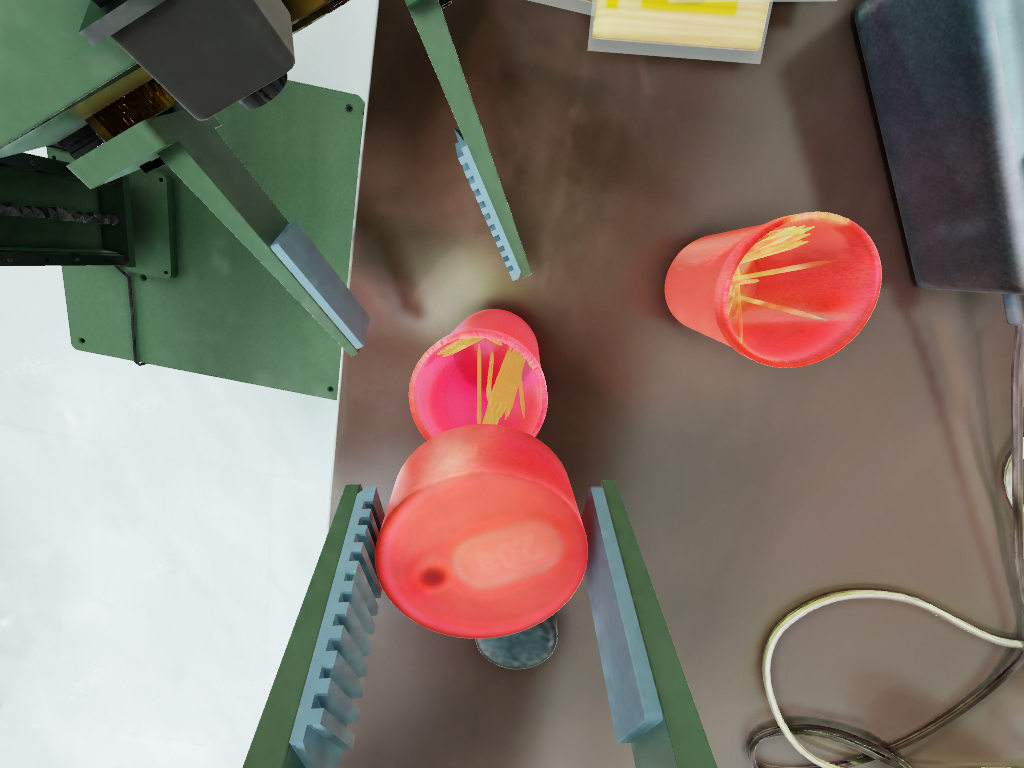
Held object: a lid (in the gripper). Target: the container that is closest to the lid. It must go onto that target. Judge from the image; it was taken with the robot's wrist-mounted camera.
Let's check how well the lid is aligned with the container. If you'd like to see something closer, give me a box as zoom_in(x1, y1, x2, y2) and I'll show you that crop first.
zoom_in(240, 270, 650, 680)
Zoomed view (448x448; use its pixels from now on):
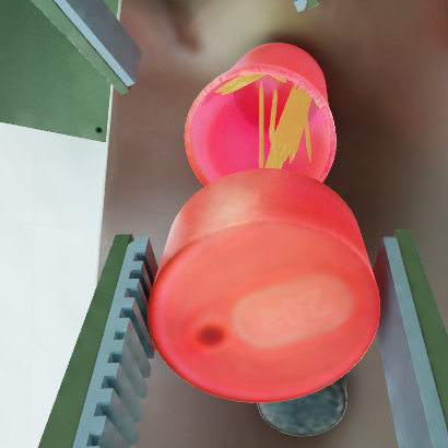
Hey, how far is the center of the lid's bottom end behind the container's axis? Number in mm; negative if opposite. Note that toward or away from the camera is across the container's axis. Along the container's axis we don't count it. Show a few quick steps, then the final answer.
Leading end at [266, 255], container at [259, 143]
Gap along the axis ≈ 28.8 mm
Pushed straight on, it lands at [274, 205]
Its miss has a component of 56.7 px away from the viewer
Scale that way ≈ 2.88 px/mm
Offset = 56.7 / 2.88 = 19.7 mm
Answer: 19.7
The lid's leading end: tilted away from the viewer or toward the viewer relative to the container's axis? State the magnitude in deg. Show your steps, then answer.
Leading end at [266, 255]
20 mm back along its center line: [266, 312]
If it were straight, that would be at [256, 307]
The difference has a component of 2.9 px away from the viewer
At about 3.79 px/mm, that's 2.9 / 3.79 = 0.8 mm
Its tail end leans asin(0.8 / 20) = 2° that way, so its leading end points toward the viewer
Answer: Toward, 2°
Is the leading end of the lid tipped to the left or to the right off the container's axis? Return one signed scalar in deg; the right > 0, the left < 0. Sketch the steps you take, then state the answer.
Leading end at [266, 255]
20 mm back along its center line: [266, 312]
If it were straight, that would be at [256, 307]
The difference has a component of 10.2 px to the right
At about 4.52 px/mm, that's 10.2 / 4.52 = 2.3 mm
Its tail end leans asin(2.3 / 20) = 7° that way, so its leading end points to the left
Answer: -7
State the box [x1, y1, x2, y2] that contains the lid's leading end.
[167, 168, 361, 331]
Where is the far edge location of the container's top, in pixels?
[243, 210]
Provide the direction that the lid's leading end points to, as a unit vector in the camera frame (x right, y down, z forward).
[-0.07, -0.35, 0.94]
